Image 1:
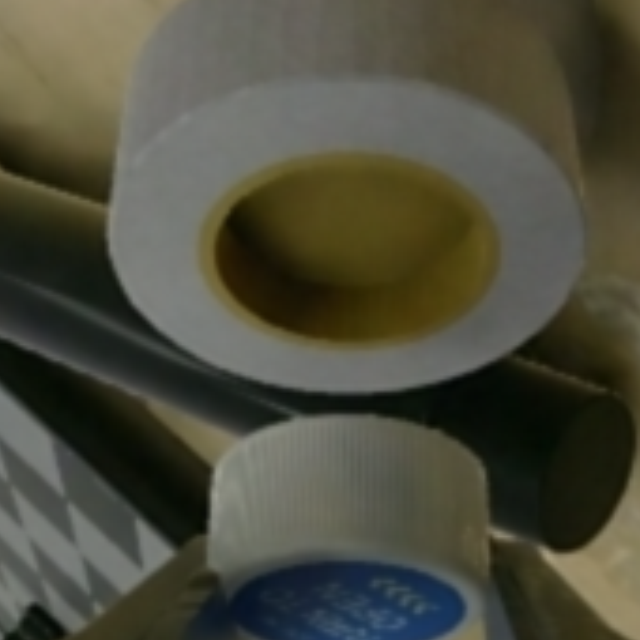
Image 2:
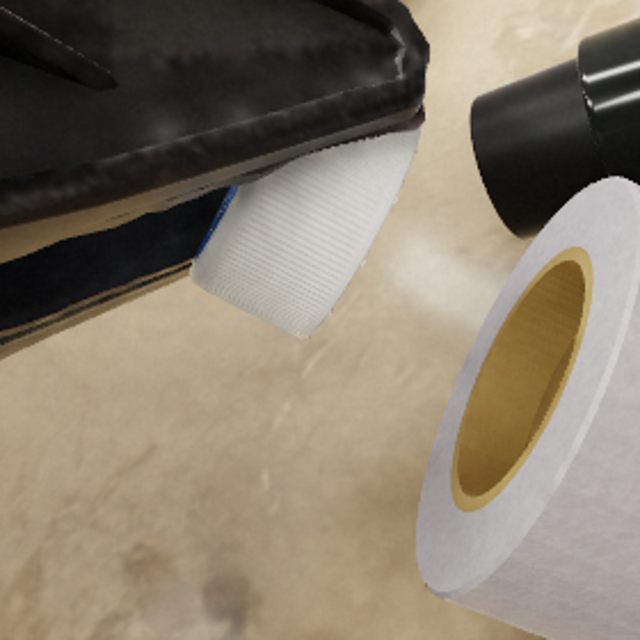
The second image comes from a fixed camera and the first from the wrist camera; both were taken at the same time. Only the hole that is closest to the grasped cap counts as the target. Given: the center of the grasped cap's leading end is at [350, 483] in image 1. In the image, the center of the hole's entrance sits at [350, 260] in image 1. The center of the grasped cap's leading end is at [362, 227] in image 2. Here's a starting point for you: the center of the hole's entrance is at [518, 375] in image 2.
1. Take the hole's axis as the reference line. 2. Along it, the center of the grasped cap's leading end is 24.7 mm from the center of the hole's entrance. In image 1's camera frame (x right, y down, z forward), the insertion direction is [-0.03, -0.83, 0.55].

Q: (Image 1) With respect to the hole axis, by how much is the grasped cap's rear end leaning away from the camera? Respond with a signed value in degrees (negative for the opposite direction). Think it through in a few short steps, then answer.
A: If it were straight, the grasped cap would be seen about 60° from end-on
It's seen about 61° from end-on
Its rear end leans 61 - 60 = 1° away from the camera, so its leading end points toward the camera
Final answer: 1
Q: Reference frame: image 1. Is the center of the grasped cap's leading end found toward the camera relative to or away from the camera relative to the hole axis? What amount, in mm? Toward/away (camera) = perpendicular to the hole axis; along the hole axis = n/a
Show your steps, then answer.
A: Image 1: leading end at [350, 483], hole at [350, 260]
Image 2: leading end at [362, 227], hole at [518, 375]
Let g be the gap along the axis, d the offset away from image 1's camera, and s the offset to the right in image 1
s ≈ 0.0 mm
In image 1 it looks 24.6 mm out along the axis: 0.76 g + 0.65 d = 24.6
In image 2 it looks -8.4 mm across the axis (down is positive): -0.93 d + 0.36 s = -8.4
Solving: g = 24.6 mm, d = 9.0 mm
Final answer: Away, 9.0 mm
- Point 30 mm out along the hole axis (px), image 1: [350, 484]
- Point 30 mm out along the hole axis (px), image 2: [292, 273]
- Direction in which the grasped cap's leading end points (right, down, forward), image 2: [0.84, 0.46, 0.30]
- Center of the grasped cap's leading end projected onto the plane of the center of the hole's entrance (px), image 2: [539, 311]
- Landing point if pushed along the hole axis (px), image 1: [350, 309]
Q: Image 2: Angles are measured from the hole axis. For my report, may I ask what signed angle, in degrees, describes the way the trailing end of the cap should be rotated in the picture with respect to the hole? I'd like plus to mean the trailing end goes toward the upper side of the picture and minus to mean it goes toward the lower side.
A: -2°
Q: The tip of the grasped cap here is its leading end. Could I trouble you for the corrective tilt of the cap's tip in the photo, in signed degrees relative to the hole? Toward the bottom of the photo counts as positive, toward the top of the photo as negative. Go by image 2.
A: -2°
